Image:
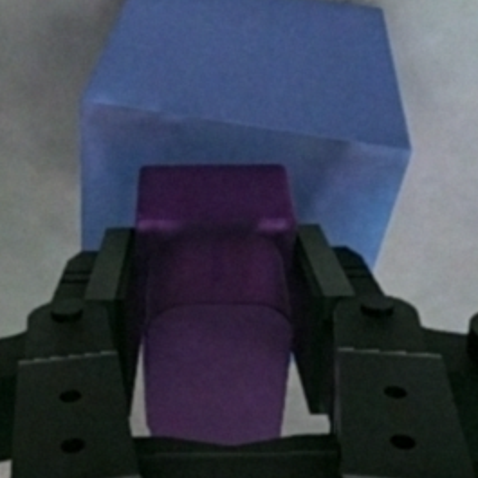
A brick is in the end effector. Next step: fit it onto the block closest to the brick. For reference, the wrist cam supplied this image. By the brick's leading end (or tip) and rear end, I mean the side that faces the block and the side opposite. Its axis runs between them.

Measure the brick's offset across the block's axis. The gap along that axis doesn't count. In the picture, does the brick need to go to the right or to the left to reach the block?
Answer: It needs to go to the right.

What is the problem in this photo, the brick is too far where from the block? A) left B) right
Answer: A

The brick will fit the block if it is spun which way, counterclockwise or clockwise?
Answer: clockwise

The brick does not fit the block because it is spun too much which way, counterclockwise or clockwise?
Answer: counterclockwise

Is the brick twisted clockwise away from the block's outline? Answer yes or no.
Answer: No

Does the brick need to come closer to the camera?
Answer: Yes.

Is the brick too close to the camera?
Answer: No.

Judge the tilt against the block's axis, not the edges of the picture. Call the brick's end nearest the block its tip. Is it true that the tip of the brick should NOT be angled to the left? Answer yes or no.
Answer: yes

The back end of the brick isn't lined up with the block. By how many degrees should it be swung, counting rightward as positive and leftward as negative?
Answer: -7.2°
